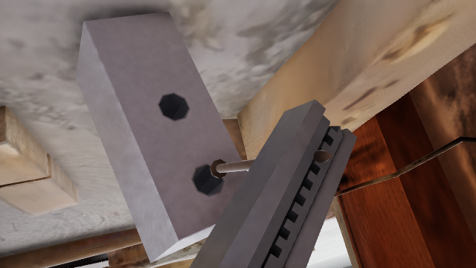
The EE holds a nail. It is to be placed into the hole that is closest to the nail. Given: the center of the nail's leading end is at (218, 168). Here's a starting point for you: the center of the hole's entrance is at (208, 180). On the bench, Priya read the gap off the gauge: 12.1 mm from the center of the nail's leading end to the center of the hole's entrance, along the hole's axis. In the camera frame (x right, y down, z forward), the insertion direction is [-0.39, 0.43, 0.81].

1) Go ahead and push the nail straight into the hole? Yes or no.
No. Swing the nail's rear end 4° to the left and 18° toward the top of the picture, pivoting on its leading end. Then push it straight in.
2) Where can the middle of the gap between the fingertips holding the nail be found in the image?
(318, 126)
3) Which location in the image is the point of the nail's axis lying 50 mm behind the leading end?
(301, 158)
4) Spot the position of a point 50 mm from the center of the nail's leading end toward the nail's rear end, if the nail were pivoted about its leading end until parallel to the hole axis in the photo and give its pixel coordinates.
(290, 95)
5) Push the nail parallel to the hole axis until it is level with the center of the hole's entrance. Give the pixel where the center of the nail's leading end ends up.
(206, 180)
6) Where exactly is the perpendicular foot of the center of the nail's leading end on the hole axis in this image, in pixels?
(219, 168)
